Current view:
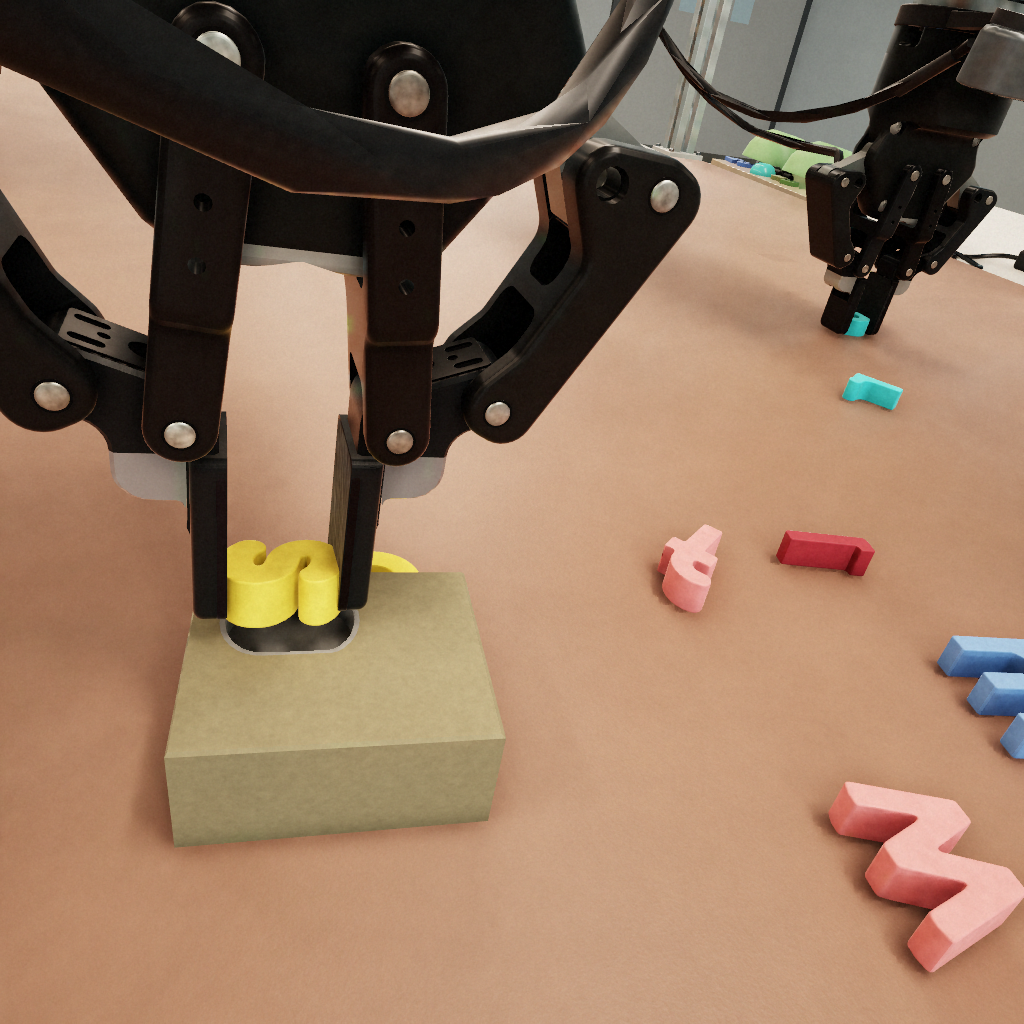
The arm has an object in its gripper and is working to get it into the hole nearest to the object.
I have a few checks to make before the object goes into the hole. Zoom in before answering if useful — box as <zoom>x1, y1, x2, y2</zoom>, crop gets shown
<zoom>130, 470, 400, 740</zoom>
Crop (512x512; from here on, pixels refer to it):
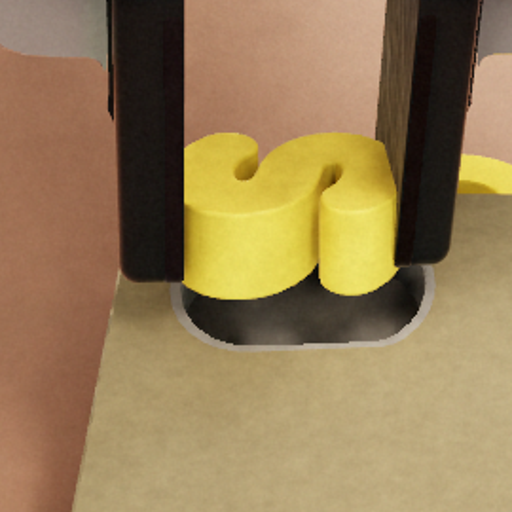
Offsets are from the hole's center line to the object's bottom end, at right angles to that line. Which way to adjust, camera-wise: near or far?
Near.
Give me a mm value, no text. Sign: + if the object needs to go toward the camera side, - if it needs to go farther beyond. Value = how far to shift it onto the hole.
2.0
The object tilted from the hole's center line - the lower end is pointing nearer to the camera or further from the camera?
Nearer
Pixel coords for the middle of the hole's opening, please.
(305, 281)
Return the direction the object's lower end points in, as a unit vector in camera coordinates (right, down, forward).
[-0.11, 0.91, 0.40]
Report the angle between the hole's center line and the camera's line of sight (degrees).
49°
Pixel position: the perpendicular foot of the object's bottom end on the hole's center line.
(305, 263)
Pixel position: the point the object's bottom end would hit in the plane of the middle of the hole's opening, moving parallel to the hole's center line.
(289, 271)
